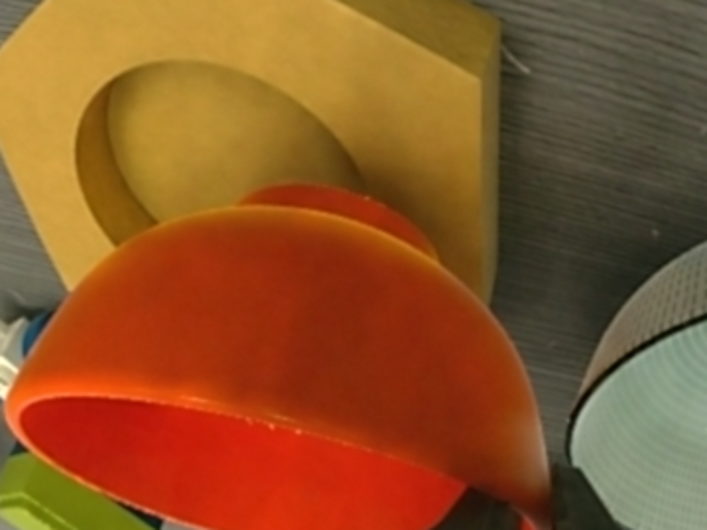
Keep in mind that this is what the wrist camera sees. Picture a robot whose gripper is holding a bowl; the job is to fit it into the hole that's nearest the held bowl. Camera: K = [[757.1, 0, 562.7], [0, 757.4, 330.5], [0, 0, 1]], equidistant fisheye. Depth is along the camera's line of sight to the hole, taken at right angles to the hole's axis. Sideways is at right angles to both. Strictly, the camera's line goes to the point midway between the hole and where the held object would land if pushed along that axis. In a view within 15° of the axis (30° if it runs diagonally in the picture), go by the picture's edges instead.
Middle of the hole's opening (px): (216,207)
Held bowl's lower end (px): (330,251)
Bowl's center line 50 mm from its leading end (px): (280,460)
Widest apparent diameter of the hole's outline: 327 px
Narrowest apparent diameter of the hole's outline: 229 px
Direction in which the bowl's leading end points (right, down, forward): [0.07, -0.88, 0.47]
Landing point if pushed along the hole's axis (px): (337,235)
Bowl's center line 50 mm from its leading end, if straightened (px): (260,434)

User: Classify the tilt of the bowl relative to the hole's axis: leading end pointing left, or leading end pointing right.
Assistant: Left

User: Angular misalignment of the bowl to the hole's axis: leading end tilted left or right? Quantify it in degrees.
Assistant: Left, 7°

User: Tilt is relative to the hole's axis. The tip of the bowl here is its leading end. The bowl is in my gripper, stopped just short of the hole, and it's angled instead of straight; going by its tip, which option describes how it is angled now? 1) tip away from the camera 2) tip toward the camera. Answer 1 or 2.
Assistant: 2
